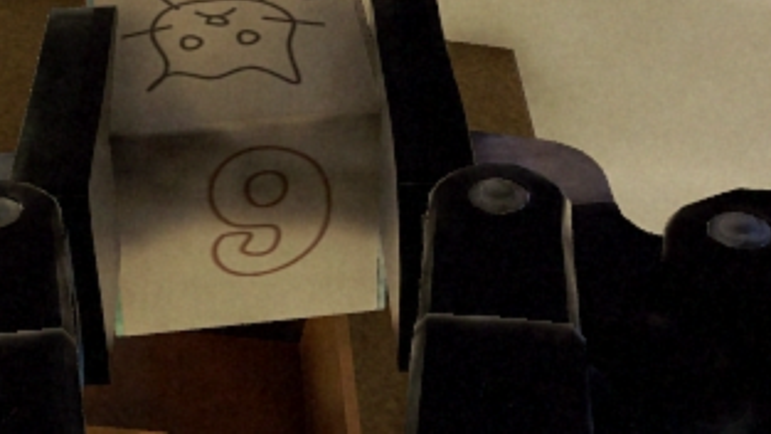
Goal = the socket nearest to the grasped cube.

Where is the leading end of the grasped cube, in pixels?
(236, 231)
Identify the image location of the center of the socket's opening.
(212, 333)
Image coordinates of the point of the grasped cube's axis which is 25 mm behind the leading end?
(229, 64)
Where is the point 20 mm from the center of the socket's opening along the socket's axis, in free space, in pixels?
(244, 218)
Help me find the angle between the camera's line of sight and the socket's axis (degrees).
42°
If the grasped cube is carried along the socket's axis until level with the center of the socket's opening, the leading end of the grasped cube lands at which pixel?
(208, 332)
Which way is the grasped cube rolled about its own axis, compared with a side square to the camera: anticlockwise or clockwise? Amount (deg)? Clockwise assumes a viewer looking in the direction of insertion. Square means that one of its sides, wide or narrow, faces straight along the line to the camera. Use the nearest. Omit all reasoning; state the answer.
anticlockwise, 5°
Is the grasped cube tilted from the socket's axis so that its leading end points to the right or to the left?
right
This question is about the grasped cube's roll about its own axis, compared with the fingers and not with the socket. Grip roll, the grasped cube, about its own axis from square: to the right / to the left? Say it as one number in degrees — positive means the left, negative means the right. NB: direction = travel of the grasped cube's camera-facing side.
-5
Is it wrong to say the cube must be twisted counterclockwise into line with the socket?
Yes
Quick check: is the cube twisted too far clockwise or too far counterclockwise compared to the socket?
counterclockwise
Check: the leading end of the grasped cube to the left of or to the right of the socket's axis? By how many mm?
left, 0.5 mm
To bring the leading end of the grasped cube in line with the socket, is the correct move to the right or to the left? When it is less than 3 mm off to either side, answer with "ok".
ok
